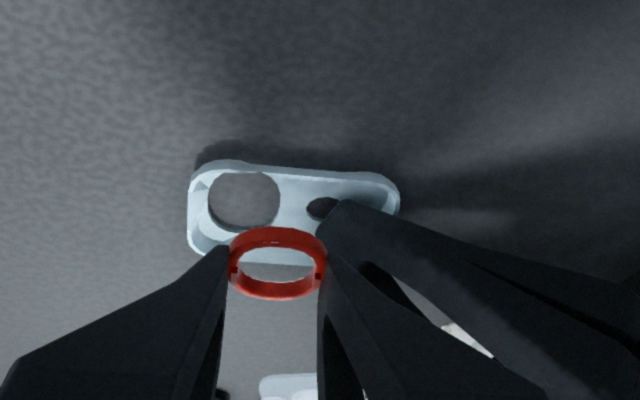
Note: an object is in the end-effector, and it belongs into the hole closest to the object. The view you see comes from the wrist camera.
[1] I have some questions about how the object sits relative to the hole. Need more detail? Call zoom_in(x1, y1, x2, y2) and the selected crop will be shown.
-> zoom_in(90, 0, 470, 380)
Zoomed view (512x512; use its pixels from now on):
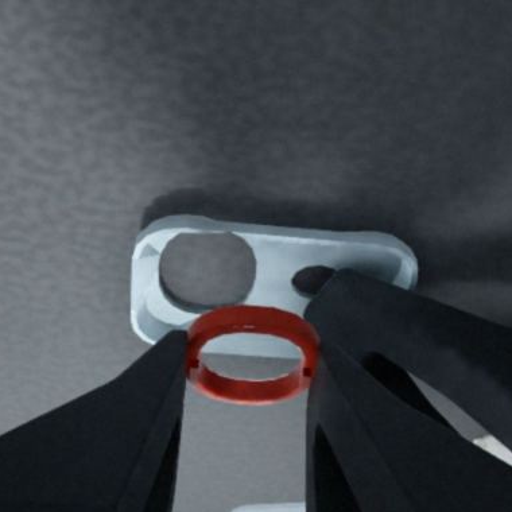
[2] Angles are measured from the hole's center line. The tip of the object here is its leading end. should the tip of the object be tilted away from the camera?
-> yes
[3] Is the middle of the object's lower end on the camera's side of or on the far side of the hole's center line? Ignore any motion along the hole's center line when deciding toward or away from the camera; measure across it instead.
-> Camera's side
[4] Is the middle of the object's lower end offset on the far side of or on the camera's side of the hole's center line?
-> Camera's side
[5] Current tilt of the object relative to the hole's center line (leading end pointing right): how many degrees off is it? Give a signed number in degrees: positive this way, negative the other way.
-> 2
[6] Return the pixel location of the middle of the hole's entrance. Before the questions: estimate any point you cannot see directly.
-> [271, 298]
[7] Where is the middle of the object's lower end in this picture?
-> [251, 347]
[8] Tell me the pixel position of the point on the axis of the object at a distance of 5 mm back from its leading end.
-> [250, 374]
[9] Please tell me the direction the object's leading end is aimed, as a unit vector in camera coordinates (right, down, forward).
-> [0.02, -0.84, 0.54]
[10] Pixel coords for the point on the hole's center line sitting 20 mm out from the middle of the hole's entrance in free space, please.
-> [271, 385]
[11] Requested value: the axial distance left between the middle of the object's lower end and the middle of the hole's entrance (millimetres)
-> 22.7 mm
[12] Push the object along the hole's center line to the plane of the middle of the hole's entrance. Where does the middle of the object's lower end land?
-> [253, 246]
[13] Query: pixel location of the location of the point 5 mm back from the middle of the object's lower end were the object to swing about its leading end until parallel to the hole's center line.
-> [251, 372]
